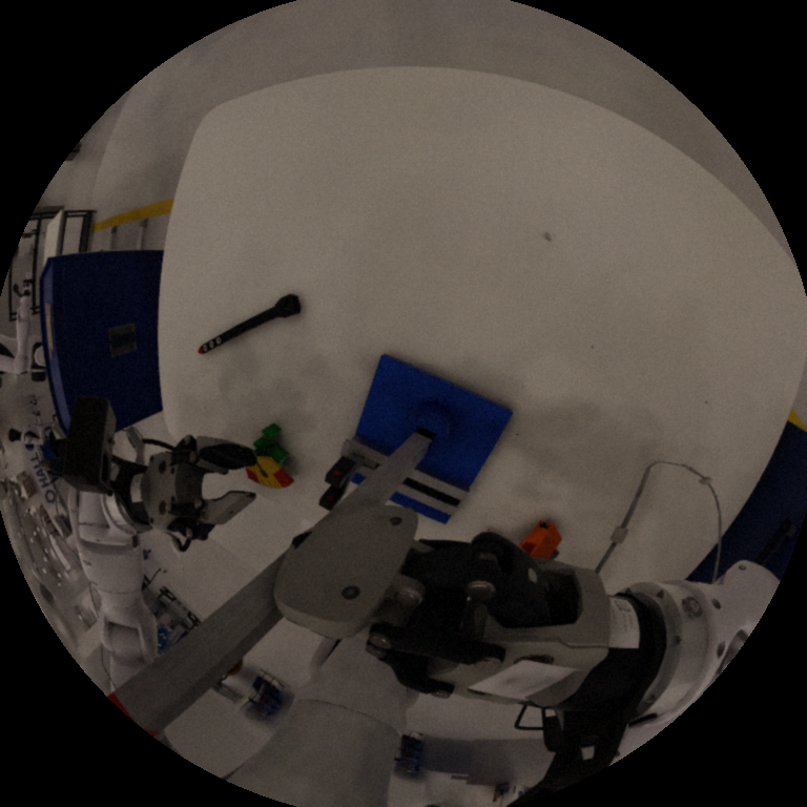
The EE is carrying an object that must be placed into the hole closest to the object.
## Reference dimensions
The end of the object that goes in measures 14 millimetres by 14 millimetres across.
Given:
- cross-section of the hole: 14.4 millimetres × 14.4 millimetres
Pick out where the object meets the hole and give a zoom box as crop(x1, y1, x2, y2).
crop(380, 380, 490, 490)
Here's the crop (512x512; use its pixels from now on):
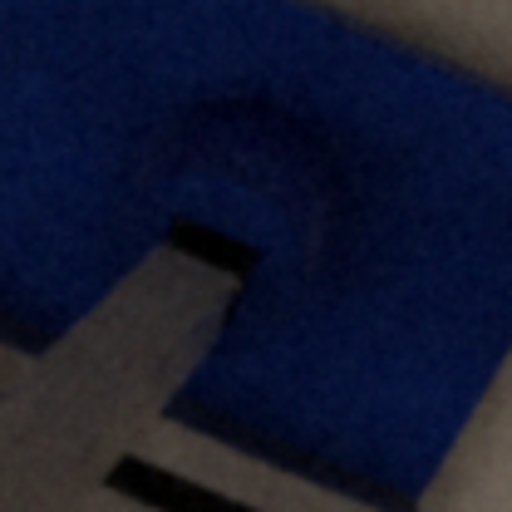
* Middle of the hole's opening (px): (201, 270)
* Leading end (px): (187, 294)
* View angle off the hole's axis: 28°
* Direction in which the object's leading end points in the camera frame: [0.39, -0.25, 0.88]
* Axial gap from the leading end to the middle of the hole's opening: 9.7 mm
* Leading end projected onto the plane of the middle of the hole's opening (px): (199, 269)

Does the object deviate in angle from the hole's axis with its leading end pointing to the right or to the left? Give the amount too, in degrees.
Right, 9°

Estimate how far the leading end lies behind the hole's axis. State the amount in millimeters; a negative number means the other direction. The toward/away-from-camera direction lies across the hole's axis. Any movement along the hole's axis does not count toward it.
-0.1

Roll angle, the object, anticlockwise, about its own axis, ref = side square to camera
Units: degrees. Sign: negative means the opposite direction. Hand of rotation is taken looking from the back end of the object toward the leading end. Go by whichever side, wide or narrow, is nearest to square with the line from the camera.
+21

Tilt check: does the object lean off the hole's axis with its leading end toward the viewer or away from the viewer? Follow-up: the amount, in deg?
0°
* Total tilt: 9°
